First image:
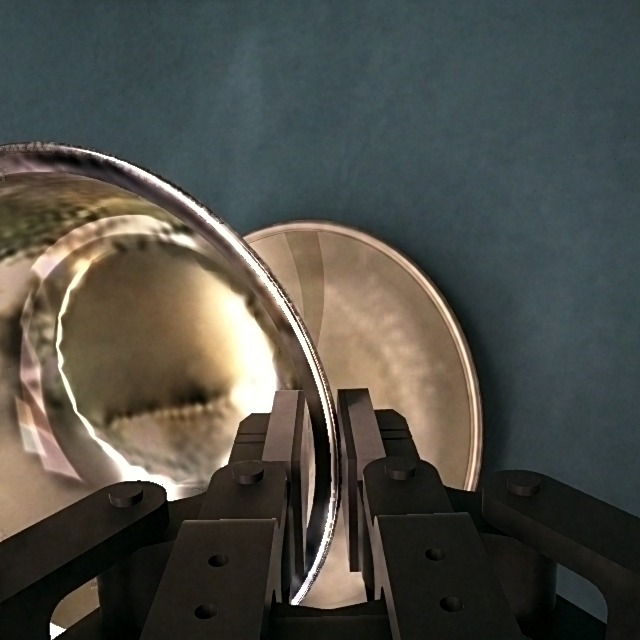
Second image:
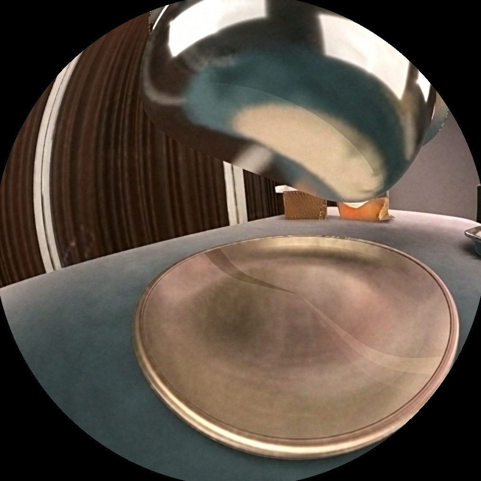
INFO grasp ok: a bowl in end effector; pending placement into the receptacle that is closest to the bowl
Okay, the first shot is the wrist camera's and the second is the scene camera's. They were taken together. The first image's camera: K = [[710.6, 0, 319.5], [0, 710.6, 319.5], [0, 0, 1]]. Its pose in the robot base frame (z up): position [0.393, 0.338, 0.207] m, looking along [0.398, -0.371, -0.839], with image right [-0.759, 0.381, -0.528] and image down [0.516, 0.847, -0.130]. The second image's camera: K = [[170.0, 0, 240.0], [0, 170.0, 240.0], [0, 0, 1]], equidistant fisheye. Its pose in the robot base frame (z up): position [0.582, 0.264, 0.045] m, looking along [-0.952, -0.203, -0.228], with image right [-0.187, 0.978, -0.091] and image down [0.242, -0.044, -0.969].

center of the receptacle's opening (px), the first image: x=280, y=423
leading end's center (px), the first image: x=166, y=368
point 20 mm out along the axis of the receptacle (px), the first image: x=241, y=422
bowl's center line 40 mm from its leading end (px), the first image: x=79, y=426
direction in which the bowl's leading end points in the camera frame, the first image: [0.31, -0.27, 0.91]
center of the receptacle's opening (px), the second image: x=300, y=267
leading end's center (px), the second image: x=254, y=165
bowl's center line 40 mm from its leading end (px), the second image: x=286, y=88
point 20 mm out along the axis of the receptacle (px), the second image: x=300, y=221
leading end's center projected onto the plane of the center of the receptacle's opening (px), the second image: x=262, y=269
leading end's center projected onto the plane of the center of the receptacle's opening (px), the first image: x=259, y=378
